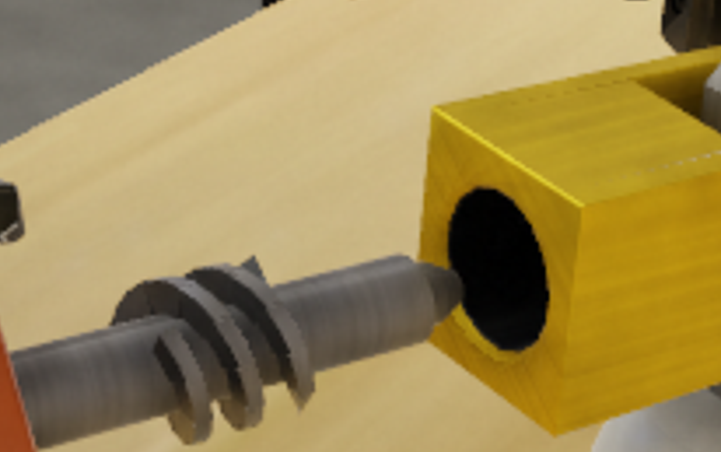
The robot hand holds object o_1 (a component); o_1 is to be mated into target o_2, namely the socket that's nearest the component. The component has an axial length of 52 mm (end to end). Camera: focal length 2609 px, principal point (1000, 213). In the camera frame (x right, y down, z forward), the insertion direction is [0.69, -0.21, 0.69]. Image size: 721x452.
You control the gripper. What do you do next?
It's lined up and straight, so slide it straight in.

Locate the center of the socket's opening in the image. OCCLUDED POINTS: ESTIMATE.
(492, 270)

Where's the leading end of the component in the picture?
(456, 286)

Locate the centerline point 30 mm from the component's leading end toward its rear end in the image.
(87, 384)

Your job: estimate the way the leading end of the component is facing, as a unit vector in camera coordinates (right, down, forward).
[0.70, -0.21, 0.68]

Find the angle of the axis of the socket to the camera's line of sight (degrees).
57°

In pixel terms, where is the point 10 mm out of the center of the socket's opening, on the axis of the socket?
(381, 300)

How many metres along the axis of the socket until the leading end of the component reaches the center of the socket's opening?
0.0023 m

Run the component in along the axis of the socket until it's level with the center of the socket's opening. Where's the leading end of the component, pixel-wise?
(481, 279)

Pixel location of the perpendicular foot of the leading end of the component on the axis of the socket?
(468, 276)

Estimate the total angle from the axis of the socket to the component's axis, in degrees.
1°
